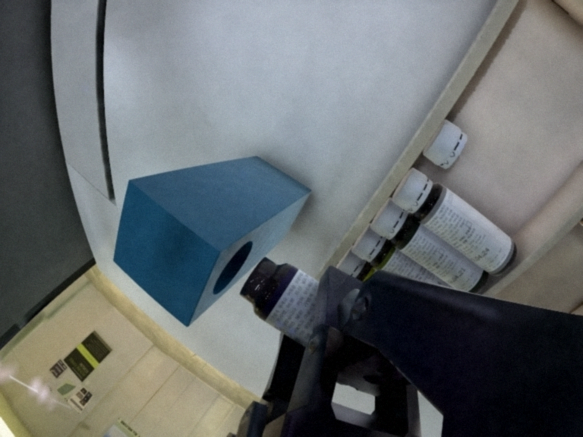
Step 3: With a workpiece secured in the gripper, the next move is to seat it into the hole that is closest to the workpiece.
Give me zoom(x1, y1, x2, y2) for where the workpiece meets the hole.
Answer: zoom(170, 200, 350, 380)
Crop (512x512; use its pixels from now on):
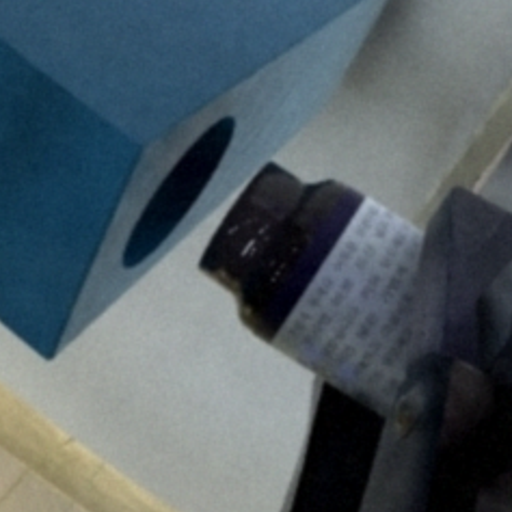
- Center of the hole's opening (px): (180, 193)
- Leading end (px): (235, 216)
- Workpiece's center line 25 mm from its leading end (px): (390, 316)
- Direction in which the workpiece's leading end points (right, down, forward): [-0.84, -0.53, 0.11]
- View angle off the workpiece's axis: 83 deg
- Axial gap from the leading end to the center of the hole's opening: 10 mm
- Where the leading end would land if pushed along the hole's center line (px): (176, 173)
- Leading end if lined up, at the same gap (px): (234, 232)

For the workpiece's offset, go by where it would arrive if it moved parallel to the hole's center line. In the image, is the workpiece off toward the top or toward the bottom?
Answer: Top

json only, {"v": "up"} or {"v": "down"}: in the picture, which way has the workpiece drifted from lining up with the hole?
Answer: {"v": "up"}

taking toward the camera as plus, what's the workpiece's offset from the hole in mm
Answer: +10 mm

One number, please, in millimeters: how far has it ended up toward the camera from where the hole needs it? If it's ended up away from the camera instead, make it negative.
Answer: +10 mm

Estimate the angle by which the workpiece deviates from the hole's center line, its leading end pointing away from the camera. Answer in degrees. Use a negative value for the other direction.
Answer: -1
